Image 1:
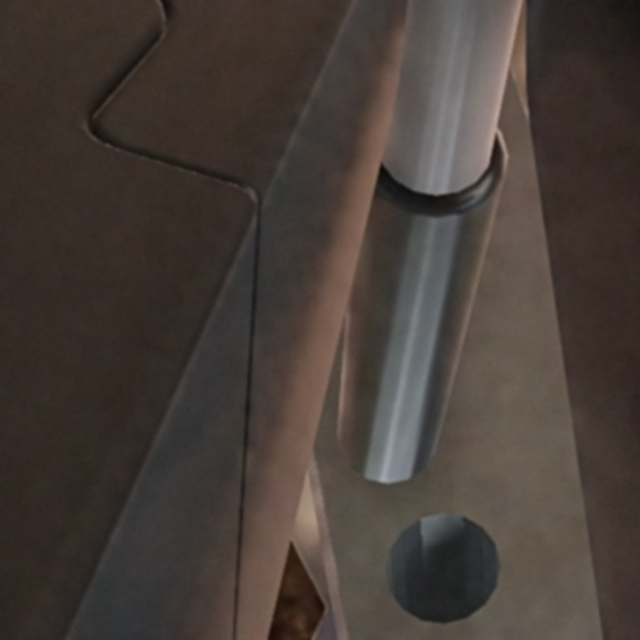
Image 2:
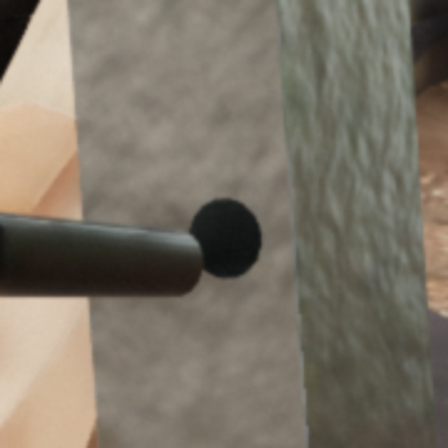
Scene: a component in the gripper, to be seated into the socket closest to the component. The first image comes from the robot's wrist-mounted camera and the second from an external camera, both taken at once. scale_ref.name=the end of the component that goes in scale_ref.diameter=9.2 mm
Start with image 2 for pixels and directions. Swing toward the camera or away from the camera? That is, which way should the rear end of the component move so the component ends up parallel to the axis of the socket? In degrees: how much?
Toward, 5°
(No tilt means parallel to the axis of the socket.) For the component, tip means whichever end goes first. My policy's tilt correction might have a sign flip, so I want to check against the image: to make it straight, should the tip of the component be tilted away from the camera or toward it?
The tip should be tilted away from the camera.
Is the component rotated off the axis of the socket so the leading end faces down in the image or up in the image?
Down
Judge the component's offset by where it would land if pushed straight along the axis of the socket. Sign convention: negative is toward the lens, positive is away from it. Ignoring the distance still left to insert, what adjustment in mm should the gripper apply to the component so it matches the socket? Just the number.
4
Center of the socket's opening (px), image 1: [443, 567]
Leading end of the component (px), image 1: [386, 442]
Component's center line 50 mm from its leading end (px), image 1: [444, 88]
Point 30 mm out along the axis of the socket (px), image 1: [435, 383]
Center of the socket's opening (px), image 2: [225, 238]
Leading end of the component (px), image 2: [181, 263]
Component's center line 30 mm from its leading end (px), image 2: [38, 256]
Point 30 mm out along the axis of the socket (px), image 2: [113, 257]
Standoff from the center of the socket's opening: 20 mm
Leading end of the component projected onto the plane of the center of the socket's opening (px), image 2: [254, 250]
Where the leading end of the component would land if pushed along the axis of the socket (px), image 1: [396, 560]
